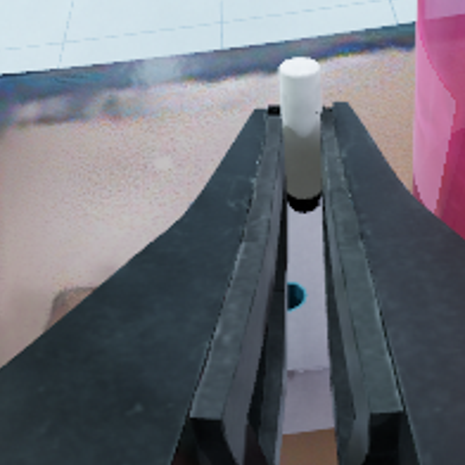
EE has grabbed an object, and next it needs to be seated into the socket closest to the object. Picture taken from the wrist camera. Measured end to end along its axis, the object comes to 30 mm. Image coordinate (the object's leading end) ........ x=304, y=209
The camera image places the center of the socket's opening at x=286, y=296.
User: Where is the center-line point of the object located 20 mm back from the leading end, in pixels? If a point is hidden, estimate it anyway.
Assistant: x=300, y=120
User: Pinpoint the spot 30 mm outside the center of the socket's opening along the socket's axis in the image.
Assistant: x=281, y=198
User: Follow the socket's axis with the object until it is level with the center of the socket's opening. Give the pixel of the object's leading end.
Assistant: x=306, y=316
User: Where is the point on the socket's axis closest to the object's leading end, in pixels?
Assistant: x=281, y=189
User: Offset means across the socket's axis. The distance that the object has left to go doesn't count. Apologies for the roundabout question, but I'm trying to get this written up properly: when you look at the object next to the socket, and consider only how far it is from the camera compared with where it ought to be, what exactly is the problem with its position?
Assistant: It's too close to the camera
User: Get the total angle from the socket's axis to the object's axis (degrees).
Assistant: 1.5
